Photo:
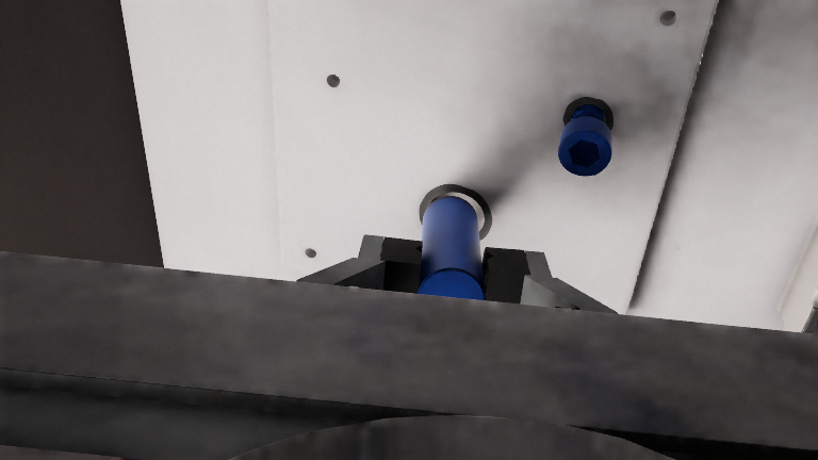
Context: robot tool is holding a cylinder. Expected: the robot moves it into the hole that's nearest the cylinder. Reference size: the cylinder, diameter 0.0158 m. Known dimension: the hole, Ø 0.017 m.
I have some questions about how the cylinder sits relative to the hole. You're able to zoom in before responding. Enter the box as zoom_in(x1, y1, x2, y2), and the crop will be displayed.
zoom_in(310, 150, 600, 440)
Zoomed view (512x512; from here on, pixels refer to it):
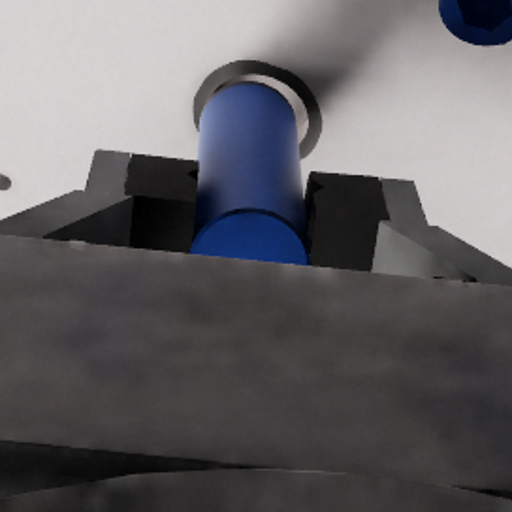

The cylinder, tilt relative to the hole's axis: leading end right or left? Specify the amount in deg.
Left, 7°

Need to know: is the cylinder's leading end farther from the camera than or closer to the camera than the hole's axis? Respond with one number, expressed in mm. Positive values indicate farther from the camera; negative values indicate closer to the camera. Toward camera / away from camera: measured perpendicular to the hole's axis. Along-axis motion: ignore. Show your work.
Leading end at (247, 125), hole at (257, 118)
Gap along the axis ≈ 5.6 mm
Pushed straight in, it lands at (253, 106)
Its miss has a component of 9.8 px closer to the camera
Scale that way ≈ 4.94 px/mm
Offset = 9.8 / 4.94 = 2.0 mm
So: -2.0

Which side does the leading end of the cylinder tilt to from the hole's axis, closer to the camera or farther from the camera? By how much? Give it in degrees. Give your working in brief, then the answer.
Leading end at (247, 125)
30 mm back along its center line: (248, 202)
If it were straight, that would be at (211, 238)
The difference has a component of 40.4 px closer to the camera
At about 5.38 px/mm, that's 40.4 / 5.38 = 7.5 mm
Its back end leans asin(7.5 / 30) = 14° that way, so its leading end points farther from the camera
So: Farther, 14°
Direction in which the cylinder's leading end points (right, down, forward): [0.04, -0.38, 0.92]
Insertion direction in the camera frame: [0.22, -0.56, 0.80]
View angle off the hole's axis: 35°
